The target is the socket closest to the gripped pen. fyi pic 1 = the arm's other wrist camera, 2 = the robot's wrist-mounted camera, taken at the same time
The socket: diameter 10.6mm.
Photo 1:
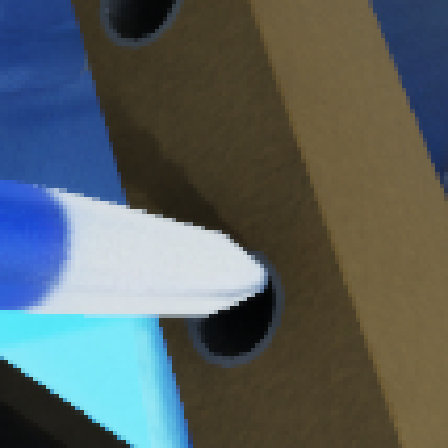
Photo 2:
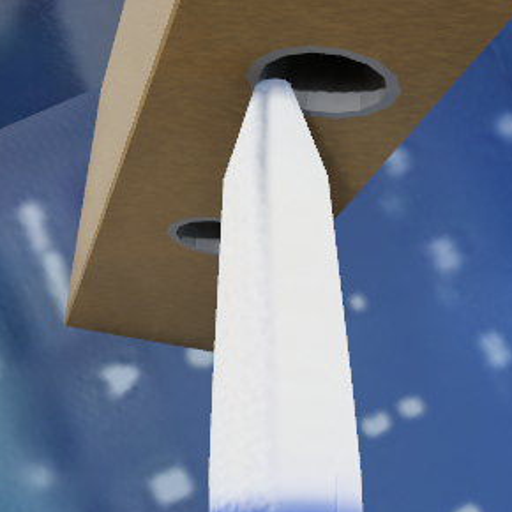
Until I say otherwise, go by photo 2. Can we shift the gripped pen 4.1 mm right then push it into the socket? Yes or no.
No. Tilt the gripped pen's tail end 8° left, pivoting on its leading end. Then make that move, and slide it straight in.
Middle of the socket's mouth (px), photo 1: (234, 307)
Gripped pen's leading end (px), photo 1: (256, 279)
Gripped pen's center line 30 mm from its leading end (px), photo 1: (64, 252)
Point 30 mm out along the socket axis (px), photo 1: (69, 251)
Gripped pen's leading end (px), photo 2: (273, 87)
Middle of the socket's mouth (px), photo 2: (323, 84)
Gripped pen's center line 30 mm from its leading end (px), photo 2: (283, 444)
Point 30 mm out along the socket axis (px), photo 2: (280, 440)
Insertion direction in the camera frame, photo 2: [0.13, -0.97, 0.21]
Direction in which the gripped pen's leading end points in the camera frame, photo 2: [-0.02, -0.97, 0.23]
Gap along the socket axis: 0.6 mm
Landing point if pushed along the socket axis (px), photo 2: (273, 80)
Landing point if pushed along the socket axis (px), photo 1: (259, 280)

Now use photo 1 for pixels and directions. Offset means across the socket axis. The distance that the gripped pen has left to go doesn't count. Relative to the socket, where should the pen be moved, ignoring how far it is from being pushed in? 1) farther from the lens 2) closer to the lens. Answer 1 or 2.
1

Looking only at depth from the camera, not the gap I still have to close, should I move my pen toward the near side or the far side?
Toward the far side.
